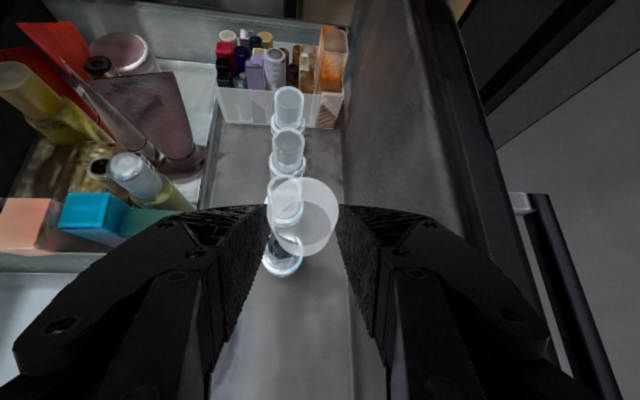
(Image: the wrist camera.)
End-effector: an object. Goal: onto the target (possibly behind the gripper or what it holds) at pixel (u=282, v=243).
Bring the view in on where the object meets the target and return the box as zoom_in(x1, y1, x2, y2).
zoom_in(240, 180, 380, 320)
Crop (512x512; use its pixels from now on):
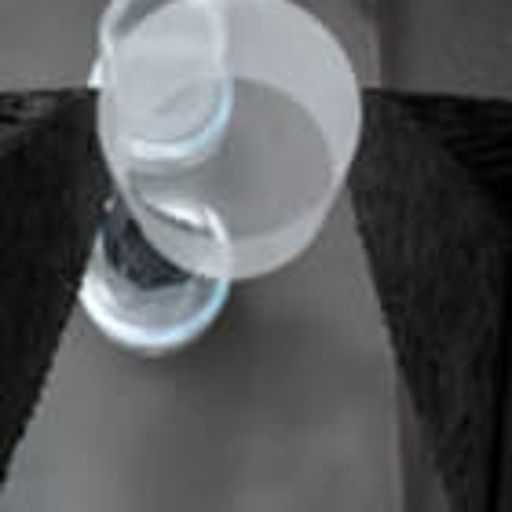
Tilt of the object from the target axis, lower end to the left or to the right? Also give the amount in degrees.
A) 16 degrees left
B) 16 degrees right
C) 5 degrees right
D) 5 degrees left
C
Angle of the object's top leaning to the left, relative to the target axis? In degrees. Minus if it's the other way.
+5
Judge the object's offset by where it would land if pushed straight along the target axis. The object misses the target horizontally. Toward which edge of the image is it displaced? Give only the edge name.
right
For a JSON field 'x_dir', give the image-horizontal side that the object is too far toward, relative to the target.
right
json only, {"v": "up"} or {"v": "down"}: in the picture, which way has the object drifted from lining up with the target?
{"v": "down"}
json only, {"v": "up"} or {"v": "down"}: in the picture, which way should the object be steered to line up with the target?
{"v": "up"}
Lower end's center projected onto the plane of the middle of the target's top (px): (204, 263)
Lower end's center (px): (231, 174)
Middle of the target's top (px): (156, 233)
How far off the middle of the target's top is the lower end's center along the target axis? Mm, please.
Can't tell exactly when looking along the axis: about 58 to 81 mm. A look from the side would help.
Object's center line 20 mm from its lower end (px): (230, 138)
